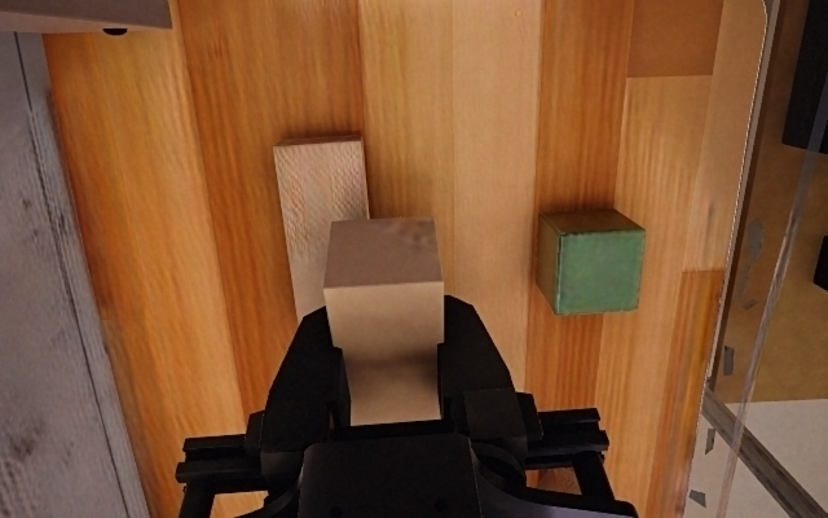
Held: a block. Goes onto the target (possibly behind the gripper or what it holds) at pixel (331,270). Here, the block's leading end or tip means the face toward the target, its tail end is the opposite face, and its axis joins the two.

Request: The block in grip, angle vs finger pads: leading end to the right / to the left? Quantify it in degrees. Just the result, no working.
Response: Right, 1°
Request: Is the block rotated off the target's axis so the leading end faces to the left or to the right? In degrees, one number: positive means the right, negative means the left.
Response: -4
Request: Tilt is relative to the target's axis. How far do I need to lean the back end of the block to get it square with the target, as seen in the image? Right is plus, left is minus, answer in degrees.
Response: -4°
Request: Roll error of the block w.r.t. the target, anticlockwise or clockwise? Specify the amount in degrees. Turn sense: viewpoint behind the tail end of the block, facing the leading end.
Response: 0°
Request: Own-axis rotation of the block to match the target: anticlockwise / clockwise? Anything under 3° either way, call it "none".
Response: none
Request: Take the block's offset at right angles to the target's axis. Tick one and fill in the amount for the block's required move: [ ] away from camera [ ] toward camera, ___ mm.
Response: Away from camera, 3.9 mm
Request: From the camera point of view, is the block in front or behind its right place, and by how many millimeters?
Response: In front, 3.9 mm
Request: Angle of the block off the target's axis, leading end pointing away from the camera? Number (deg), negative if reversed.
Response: -17
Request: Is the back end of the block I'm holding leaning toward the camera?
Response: No.
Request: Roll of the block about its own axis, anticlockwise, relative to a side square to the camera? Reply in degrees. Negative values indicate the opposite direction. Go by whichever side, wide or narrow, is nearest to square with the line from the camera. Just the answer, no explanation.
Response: 3
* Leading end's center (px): [389, 297]
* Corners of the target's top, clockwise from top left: [271, 145], [361, 139], [382, 377], [305, 382]
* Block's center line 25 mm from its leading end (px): [390, 357]
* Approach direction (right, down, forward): [-0.04, -0.35, 0.94]
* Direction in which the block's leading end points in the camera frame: [-0.05, -0.62, 0.78]
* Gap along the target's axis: 24.6 mm
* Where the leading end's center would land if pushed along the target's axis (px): [389, 269]
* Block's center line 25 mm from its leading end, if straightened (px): [388, 335]
